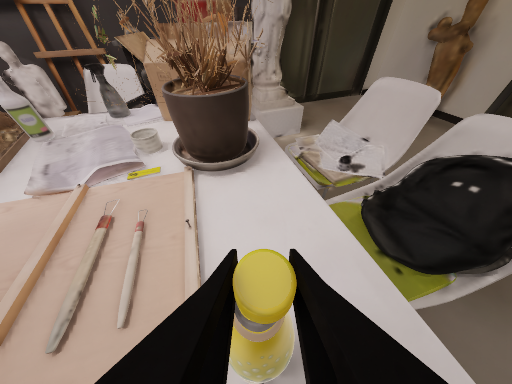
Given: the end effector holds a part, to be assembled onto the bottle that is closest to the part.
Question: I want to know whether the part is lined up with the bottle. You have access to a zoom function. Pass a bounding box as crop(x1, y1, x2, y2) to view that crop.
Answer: crop(200, 240, 310, 350)
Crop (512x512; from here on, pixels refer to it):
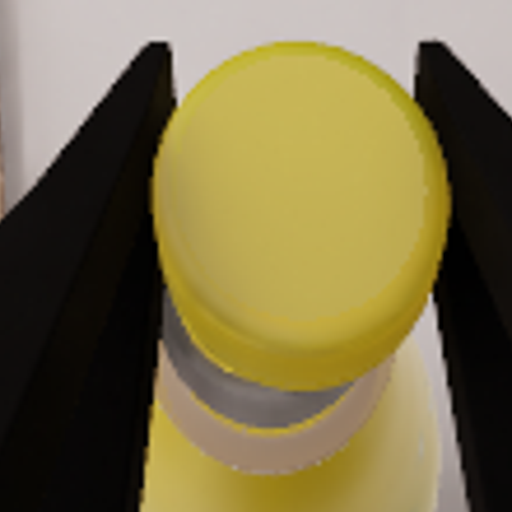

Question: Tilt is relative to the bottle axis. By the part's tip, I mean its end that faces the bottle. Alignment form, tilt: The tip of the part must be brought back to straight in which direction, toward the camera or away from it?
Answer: The tip must be brought back 4° toward the camera.

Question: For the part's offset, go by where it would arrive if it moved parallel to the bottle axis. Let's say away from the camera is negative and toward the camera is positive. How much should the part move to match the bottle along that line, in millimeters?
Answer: +3.5 mm

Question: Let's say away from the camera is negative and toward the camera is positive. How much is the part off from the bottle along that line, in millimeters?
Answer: -3.5 mm

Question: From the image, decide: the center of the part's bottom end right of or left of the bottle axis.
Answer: Right

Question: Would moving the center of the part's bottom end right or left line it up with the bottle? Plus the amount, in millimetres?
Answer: 3.3 mm left

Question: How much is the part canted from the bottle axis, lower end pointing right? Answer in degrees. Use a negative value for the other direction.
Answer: 0

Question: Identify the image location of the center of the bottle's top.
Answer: (268, 267)

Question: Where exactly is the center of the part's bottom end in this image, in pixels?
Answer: (297, 226)

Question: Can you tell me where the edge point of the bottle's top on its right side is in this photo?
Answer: (381, 272)

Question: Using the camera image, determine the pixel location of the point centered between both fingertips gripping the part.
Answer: (293, 79)

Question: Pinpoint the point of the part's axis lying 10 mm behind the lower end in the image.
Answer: (299, 199)

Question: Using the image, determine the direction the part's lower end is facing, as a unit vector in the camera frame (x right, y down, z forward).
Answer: [0.02, 0.67, 0.74]

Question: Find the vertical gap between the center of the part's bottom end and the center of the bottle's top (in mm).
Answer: 3.2

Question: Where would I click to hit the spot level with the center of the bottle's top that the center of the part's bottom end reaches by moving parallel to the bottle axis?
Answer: (297, 236)
